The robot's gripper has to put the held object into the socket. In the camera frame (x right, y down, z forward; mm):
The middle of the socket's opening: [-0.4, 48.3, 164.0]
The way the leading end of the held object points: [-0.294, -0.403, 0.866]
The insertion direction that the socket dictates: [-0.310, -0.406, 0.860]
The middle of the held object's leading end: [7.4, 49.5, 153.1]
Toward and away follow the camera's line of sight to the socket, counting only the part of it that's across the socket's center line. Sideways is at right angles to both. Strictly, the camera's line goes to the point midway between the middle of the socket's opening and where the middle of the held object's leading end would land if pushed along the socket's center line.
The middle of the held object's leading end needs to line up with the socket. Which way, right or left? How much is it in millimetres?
Left, 5.2 mm
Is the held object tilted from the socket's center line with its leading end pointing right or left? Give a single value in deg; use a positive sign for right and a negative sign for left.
1
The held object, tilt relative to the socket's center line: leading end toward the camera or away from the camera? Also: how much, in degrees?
Away, 1 degree
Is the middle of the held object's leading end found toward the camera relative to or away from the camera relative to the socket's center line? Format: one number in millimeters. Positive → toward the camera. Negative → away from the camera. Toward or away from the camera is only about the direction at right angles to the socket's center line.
1.9
